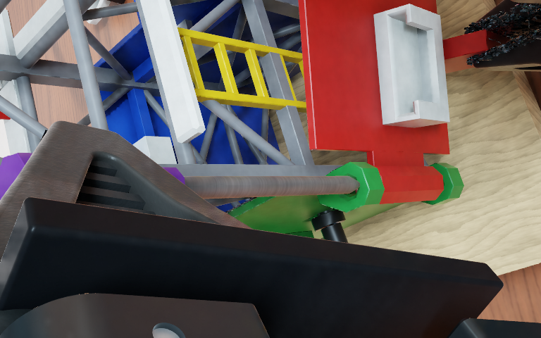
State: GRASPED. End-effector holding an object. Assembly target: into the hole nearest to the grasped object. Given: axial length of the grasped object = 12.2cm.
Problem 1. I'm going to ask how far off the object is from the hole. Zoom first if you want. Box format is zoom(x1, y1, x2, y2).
zoom(300, 140, 400, 240)
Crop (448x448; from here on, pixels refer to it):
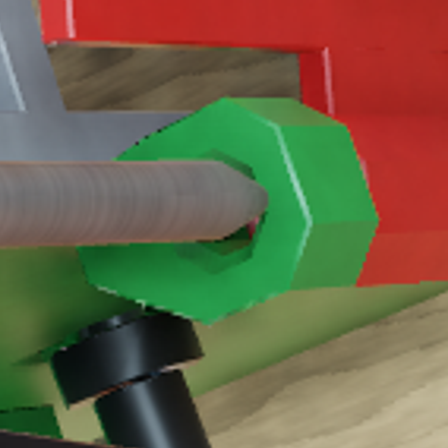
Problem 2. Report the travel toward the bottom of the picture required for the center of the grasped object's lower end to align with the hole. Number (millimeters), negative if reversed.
0.8
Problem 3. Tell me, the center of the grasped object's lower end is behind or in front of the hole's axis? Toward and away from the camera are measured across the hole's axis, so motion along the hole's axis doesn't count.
in front
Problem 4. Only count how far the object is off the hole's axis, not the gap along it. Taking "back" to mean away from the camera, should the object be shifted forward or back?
back
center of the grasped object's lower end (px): (258, 199)
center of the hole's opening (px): (213, 211)
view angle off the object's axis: 35°
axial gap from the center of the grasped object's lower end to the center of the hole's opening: 0.9 mm
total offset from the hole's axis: 4.9 mm
